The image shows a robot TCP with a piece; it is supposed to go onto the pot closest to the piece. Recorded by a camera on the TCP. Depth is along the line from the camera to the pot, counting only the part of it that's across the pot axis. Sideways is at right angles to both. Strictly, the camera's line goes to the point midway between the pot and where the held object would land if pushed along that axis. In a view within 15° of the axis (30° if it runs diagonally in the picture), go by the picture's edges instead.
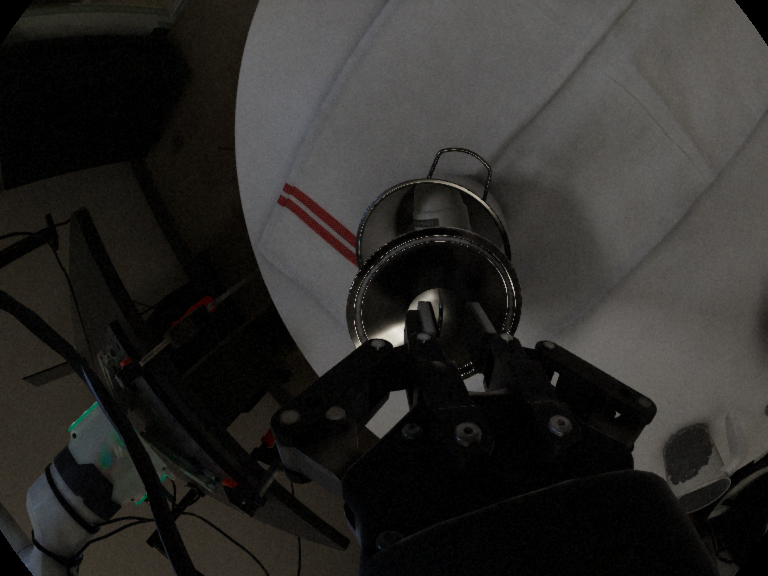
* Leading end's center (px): (436, 314)
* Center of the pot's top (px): (428, 260)
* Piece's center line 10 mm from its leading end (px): (438, 322)
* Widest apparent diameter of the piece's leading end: 153 px
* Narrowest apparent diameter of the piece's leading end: 135 px
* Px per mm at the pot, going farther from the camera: 1.5
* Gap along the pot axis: 20.4 mm
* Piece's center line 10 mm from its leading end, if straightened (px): (432, 323)
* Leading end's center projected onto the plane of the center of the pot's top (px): (443, 297)
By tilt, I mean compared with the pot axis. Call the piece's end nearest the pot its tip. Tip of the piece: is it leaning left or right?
Left.
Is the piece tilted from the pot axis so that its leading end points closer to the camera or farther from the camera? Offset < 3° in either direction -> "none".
Farther
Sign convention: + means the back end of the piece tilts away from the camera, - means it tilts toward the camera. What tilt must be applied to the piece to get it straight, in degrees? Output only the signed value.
+12
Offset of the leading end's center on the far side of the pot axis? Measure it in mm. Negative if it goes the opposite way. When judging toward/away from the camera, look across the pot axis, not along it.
17.8
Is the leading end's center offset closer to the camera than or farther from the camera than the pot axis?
Farther
